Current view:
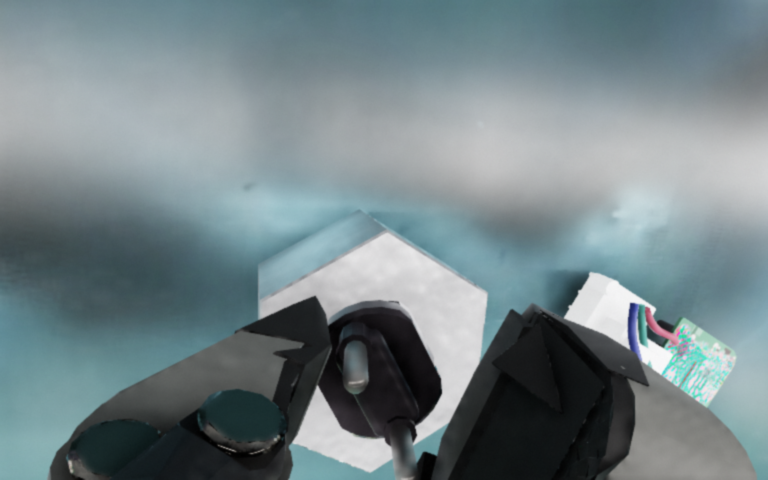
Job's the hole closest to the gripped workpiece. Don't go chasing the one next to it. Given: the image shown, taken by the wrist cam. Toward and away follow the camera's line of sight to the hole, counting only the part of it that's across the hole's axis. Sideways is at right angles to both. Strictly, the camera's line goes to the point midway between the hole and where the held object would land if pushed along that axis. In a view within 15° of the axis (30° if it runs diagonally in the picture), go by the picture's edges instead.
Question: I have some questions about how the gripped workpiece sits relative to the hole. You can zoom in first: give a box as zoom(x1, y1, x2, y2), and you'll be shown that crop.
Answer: zoom(180, 70, 590, 480)
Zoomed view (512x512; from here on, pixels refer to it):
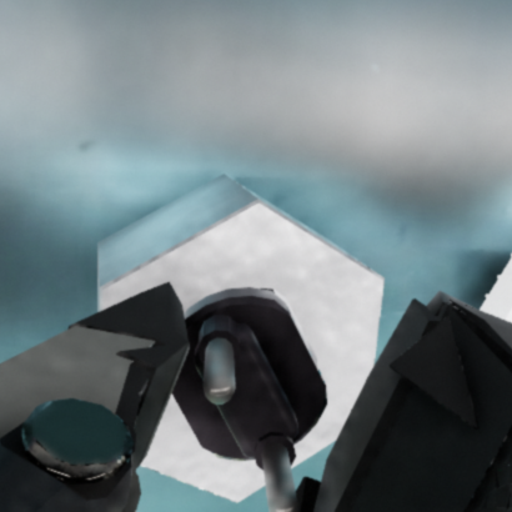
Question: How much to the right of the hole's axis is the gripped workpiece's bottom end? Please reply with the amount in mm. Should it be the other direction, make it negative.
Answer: -0.9
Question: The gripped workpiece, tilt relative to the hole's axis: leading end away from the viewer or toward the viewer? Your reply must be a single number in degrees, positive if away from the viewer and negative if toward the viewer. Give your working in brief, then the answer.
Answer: Leading end at (244, 365)
20 mm back along its center line: (249, 424)
If it were straight, that would be at (279, 432)
The difference has a component of 19.7 px toward the viewer
At about 5.88 px/mm, that's 19.7 / 5.88 = 3.4 mm
Its back end leans asin(3.4 / 20) = 10° that way, so its leading end points away from the viewer
Answer: 10
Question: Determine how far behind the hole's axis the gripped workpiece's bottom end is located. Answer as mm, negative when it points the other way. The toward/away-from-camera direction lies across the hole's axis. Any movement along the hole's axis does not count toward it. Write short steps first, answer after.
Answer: Leading end at (244, 365), hole at (247, 361)
Gap along the axis ≈ 20.0 mm
Pushed straight in, it lands at (220, 319)
Its miss has a component of 50.5 px toward the viewer
Scale that way ≈ 4.17 px/mm
Offset = 50.5 / 4.17 = 12.1 mm
Answer: -12.1
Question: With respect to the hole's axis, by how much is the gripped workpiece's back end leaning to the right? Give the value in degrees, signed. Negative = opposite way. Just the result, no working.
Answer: -9
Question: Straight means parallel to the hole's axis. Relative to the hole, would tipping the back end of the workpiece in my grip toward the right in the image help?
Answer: Yes
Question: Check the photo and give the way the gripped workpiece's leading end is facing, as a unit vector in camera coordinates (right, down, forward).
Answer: [-0.06, -0.15, 0.99]
